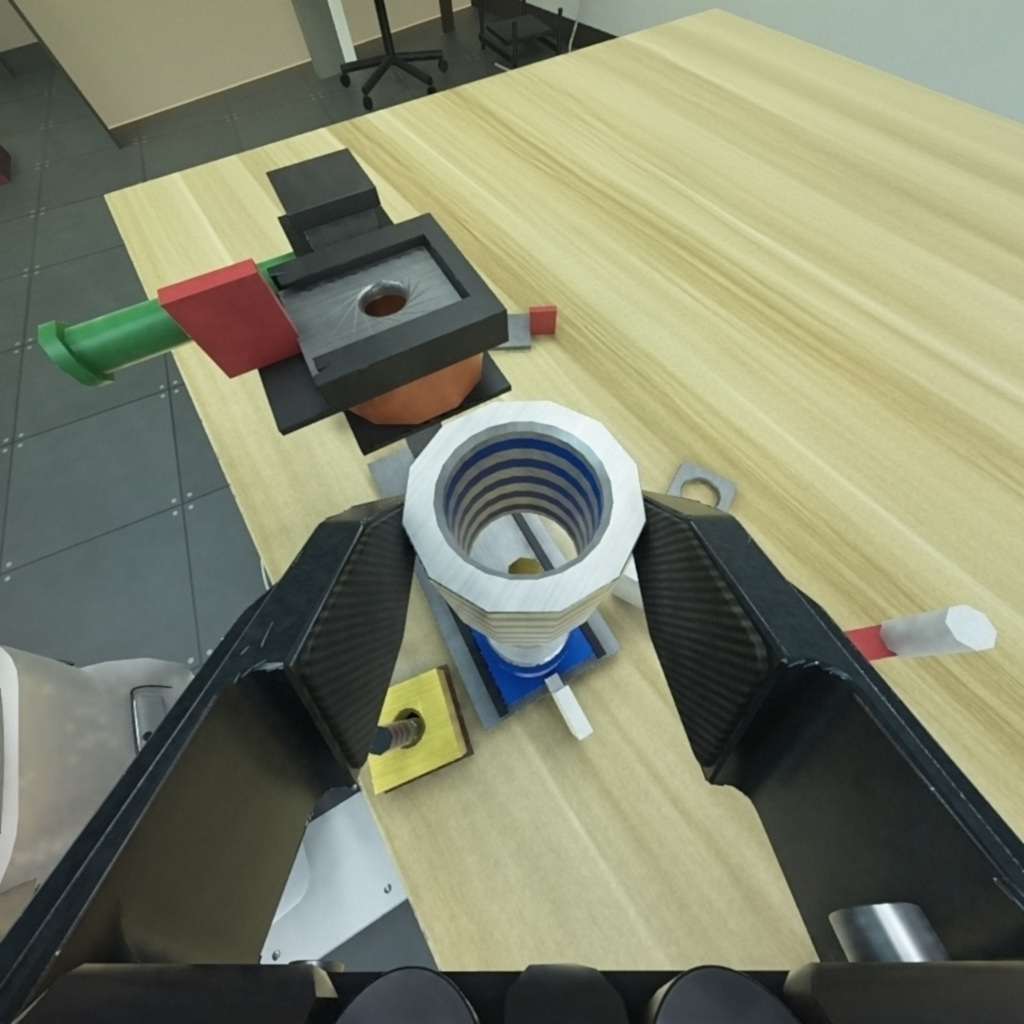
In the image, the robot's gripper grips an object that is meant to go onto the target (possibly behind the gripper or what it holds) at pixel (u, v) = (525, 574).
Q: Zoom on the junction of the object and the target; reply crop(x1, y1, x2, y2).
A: crop(400, 460, 640, 700)
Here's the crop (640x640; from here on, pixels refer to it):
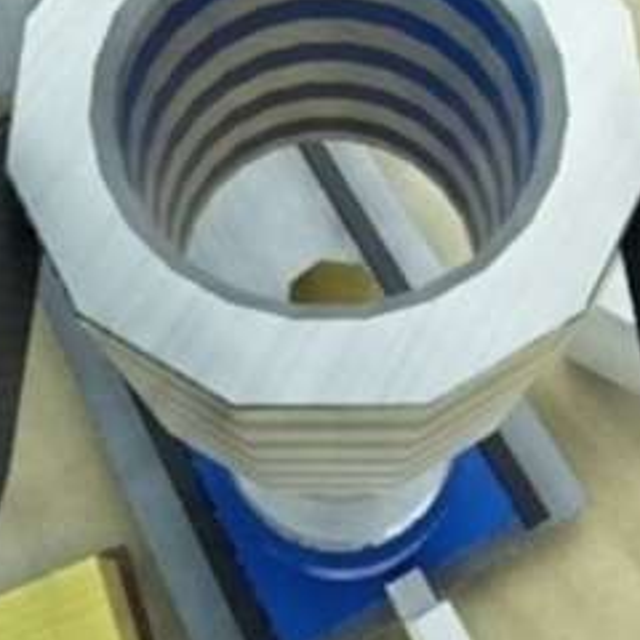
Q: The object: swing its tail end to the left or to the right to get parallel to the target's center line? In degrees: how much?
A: Left, 0.6 deg
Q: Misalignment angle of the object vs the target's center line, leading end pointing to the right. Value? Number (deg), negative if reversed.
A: -0.6
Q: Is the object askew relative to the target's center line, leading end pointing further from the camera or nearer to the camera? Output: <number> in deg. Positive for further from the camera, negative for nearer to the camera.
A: -0.5
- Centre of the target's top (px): [334, 306]
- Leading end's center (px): [329, 276]
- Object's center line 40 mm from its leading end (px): [327, 112]
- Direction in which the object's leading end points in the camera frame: [0.03, 0.43, 0.90]
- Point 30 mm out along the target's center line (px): [331, 218]
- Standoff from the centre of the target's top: 11 mm
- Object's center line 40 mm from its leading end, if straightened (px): [322, 117]
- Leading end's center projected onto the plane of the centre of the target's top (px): [330, 303]
